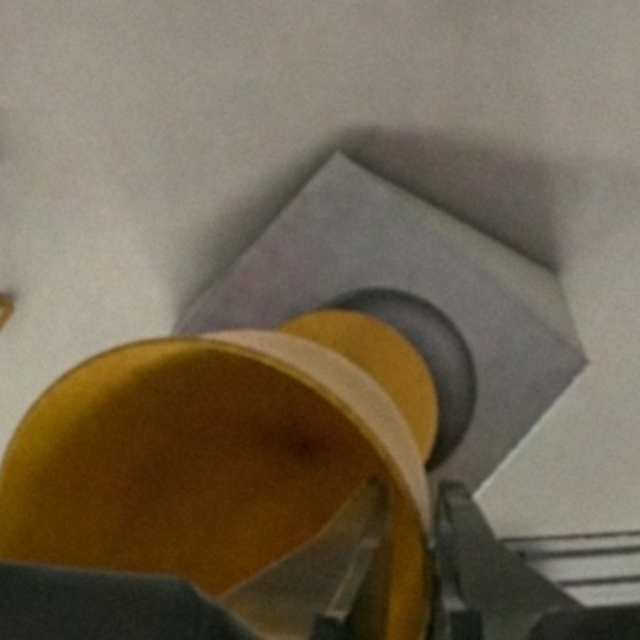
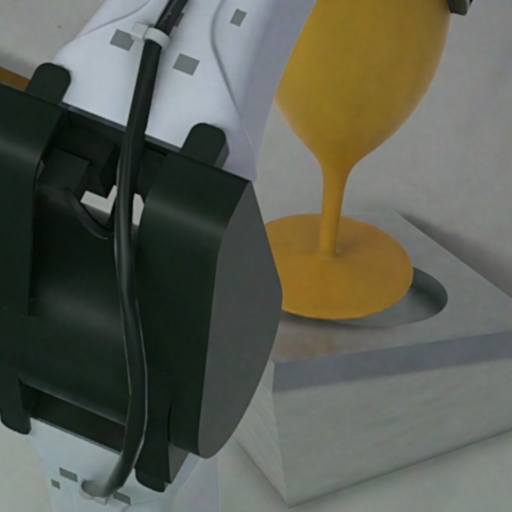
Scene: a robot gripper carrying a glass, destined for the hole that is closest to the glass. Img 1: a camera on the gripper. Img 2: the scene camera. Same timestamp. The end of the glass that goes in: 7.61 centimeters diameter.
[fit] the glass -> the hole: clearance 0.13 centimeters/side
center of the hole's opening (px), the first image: (374, 387)
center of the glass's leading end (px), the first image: (335, 412)
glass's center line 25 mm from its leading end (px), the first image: (324, 424)
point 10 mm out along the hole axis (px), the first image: (370, 385)
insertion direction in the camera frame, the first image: [0.11, 0.12, 0.99]
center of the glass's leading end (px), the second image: (325, 267)
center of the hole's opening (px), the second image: (358, 288)
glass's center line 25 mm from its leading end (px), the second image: (330, 220)
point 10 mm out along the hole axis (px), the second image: (360, 267)
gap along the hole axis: 10.9 mm
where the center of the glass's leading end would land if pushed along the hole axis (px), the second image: (322, 290)
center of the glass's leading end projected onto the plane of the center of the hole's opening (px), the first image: (342, 413)
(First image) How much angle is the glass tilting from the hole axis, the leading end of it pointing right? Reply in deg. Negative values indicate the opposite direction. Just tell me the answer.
-4
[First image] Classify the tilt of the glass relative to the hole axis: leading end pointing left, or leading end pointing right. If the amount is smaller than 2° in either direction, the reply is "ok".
left
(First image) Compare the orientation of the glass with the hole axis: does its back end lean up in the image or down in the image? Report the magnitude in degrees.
13° down
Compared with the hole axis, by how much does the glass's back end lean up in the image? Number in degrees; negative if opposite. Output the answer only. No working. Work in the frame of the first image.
-13
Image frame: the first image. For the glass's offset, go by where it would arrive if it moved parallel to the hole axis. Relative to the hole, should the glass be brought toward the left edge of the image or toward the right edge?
It should be brought toward the right edge.
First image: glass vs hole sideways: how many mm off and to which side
12.8 mm, left
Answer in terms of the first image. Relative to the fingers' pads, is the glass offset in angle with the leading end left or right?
right
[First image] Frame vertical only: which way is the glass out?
Toward the bottom
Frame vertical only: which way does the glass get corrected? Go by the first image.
Toward the top
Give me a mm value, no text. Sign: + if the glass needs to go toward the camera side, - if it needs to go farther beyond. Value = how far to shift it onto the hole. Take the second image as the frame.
-6.0
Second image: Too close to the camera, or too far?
Too close.
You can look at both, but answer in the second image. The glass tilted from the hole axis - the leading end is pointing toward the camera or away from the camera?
away
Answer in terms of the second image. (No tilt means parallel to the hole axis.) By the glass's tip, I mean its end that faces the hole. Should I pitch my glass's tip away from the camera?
No.
